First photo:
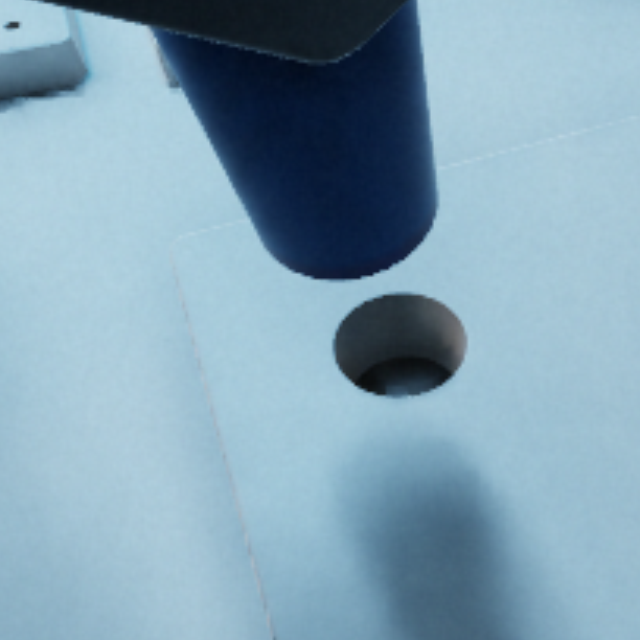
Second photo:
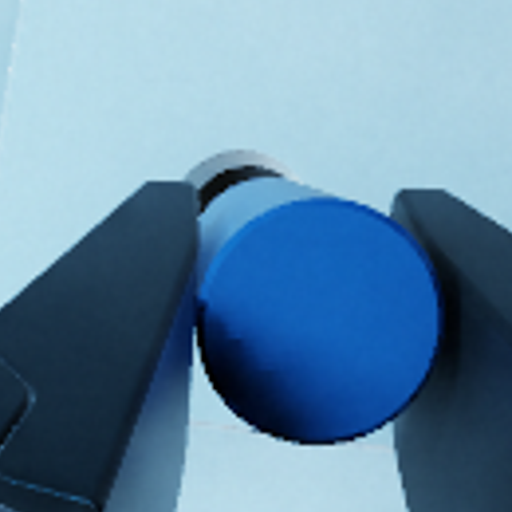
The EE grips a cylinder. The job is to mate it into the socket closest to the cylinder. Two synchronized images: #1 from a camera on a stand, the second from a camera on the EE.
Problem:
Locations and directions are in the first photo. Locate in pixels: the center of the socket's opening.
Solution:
(400, 341)
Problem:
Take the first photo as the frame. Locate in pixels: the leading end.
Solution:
(347, 206)
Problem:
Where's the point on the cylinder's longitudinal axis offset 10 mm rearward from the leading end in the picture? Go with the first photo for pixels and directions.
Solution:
(319, 113)
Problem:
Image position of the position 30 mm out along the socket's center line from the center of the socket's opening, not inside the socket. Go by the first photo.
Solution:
(380, 127)
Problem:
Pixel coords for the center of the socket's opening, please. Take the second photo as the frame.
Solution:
(240, 221)
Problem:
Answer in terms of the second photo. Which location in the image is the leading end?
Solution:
(269, 257)
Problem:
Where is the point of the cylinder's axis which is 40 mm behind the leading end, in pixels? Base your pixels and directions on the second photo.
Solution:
(308, 306)
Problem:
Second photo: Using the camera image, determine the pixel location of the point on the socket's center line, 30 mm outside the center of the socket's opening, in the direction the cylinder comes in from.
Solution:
(215, 193)
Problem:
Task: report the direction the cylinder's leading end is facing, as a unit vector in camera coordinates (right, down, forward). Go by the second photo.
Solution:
[0.06, 0.08, 1.00]
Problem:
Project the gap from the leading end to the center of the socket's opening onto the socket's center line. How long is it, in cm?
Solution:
2.74 cm
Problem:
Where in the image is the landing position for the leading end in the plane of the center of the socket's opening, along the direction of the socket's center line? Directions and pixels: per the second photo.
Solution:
(283, 272)
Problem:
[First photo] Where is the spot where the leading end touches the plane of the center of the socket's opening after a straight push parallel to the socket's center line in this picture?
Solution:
(376, 390)
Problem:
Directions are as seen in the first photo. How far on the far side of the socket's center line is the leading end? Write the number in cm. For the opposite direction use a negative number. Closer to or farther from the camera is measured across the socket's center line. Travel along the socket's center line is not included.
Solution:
-0.70
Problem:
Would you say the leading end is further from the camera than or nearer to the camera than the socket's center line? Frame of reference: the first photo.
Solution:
Nearer
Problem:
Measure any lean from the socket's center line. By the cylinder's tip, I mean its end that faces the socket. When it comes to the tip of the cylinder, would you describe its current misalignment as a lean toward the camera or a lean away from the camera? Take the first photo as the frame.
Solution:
Away
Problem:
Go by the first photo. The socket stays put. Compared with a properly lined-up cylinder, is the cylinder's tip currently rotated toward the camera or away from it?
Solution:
The tip is rotated 10° away from the camera.
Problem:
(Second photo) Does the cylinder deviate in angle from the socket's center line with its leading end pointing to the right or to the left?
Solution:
Left
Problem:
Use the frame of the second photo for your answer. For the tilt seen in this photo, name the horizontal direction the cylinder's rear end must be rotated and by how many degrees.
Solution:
Left, 7°
